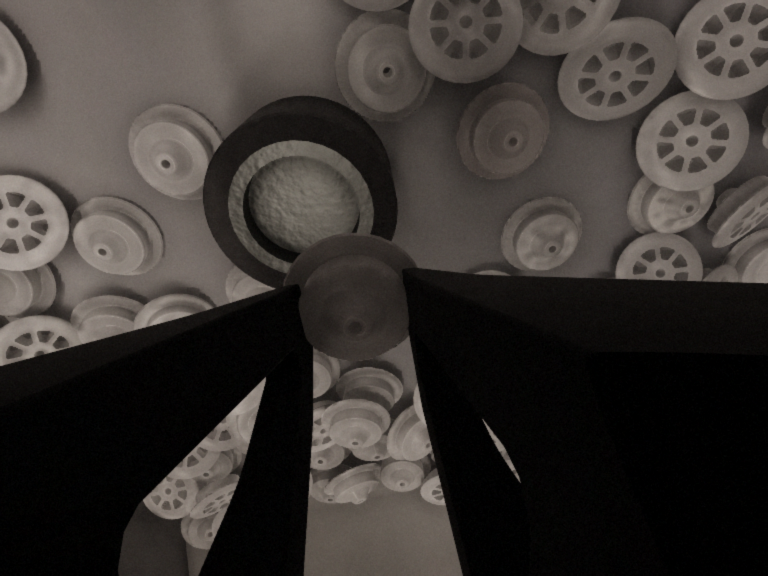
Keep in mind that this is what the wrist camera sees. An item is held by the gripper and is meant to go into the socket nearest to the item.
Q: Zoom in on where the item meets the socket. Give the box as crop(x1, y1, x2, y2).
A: crop(250, 50, 640, 440)
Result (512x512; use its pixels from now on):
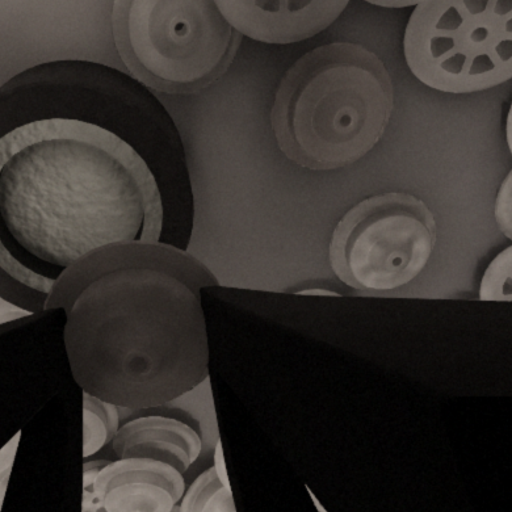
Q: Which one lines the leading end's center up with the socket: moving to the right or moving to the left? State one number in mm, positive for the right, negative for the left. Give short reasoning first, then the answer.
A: Leading end at [137, 324], socket at [68, 215]
Gap along the axis ≈ 36.9 mm
Pushed straight in, it lands at [139, 228]
Its miss has a component of 72.2 px to the right
Scale that way ≈ 4.89 px/mm
Offset = 72.2 / 4.89 = 14.8 mm
Answer: -14.8
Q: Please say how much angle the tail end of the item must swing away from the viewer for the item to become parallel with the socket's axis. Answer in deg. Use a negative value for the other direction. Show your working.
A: If it were straight, the item would be seen about 33° from end-on
It's seen about 28° from end-on
Its tail end leans 33 - 28 = 5° toward the viewer, so its leading end points away from the viewer
Answer: 5
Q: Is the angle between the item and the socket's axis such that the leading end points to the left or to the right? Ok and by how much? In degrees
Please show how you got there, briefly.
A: Leading end at [137, 324]
10 mm back along its center line: [138, 358]
If it were straight, that would be at [136, 364]
The difference has a component of 0.7 px to the right
At about 7.2 px/mm, that's 0.7 / 7.2 = 0.1 mm
Its tail end leans asin(0.1 / 10) = 1° that way, so its leading end points to the left
Answer: left, 1 degree
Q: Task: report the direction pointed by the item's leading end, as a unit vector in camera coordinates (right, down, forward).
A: [-0.07, -0.45, 0.89]
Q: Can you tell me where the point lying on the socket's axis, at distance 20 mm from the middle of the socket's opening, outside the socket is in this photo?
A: [55, 259]
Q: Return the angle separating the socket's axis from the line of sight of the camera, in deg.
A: 24 degrees
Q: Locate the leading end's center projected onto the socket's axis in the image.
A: [39, 310]
